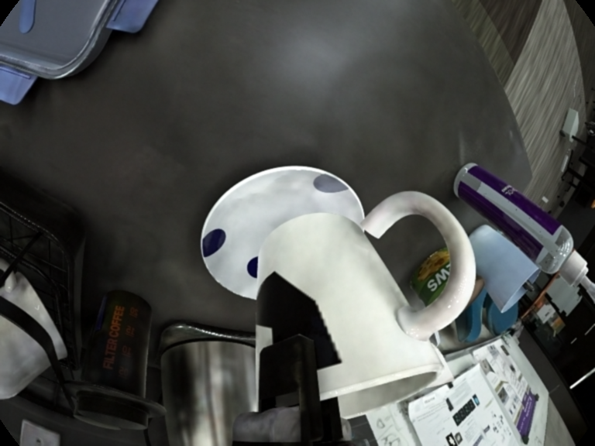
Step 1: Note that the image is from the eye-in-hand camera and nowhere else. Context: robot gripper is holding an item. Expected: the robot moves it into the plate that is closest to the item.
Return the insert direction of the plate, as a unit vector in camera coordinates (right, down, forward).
[-0.25, -0.56, 0.79]
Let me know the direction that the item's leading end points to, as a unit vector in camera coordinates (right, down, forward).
[-0.14, -0.59, 0.80]
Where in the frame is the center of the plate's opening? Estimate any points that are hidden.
(287, 247)
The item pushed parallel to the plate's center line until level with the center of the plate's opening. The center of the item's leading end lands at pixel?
(302, 232)
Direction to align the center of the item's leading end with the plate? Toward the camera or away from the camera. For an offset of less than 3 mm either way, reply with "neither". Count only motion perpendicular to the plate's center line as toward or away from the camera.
away
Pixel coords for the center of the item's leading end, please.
(313, 256)
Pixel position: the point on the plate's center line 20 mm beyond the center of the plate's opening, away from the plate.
(293, 264)
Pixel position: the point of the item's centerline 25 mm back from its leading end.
(320, 283)
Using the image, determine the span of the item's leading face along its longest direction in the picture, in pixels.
107 px
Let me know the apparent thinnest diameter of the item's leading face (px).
76 px
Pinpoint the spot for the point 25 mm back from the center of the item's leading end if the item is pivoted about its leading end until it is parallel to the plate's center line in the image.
(324, 282)
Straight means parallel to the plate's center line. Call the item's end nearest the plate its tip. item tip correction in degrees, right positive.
-6
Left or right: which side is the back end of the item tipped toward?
Left
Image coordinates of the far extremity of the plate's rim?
(307, 292)
